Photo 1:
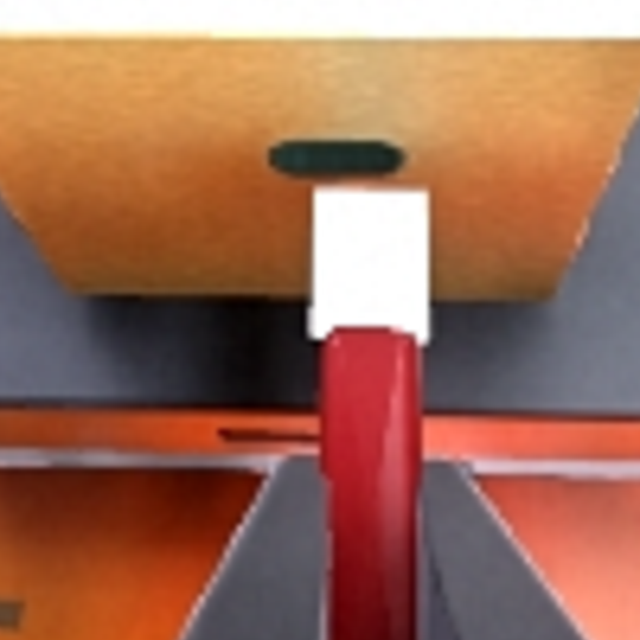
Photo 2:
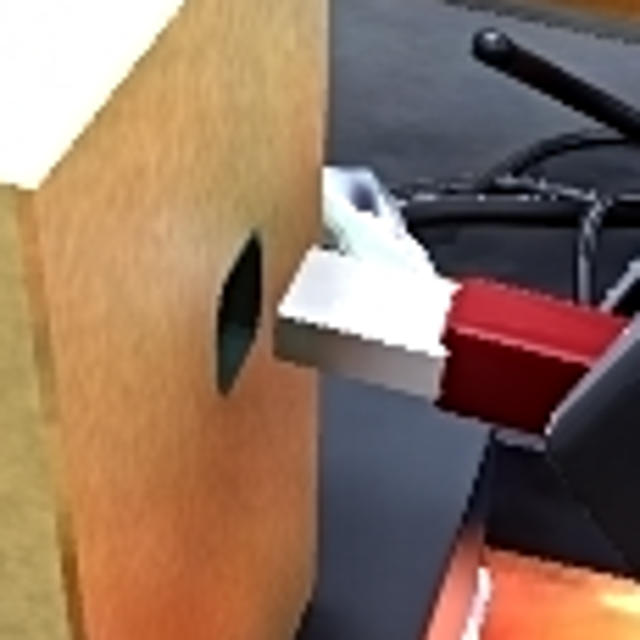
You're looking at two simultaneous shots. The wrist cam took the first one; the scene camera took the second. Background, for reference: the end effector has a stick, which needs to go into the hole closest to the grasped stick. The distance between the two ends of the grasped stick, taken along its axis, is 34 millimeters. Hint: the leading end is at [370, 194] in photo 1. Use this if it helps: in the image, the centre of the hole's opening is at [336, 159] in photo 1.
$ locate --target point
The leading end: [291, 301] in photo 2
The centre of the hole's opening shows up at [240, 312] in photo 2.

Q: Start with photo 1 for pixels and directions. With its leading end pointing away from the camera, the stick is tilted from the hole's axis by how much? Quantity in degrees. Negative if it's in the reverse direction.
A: -3.7
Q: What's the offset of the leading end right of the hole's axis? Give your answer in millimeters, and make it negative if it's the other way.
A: 2.4
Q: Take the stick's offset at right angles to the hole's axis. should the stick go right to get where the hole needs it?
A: no
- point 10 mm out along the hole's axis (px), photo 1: [335, 299]
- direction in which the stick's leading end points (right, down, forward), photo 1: [0.02, -0.93, 0.37]
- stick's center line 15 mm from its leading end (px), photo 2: [525, 361]
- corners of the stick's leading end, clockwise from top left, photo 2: [310, 244], [306, 291], [270, 360], [274, 311]
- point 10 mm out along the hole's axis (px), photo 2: [400, 345]
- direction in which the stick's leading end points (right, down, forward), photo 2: [-0.97, -0.24, -0.05]
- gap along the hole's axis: 2.5 mm
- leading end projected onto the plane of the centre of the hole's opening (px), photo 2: [251, 293]
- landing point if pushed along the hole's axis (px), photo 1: [370, 160]
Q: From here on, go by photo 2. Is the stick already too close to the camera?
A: No
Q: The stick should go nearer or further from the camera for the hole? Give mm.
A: Nearer, 2.0 mm.
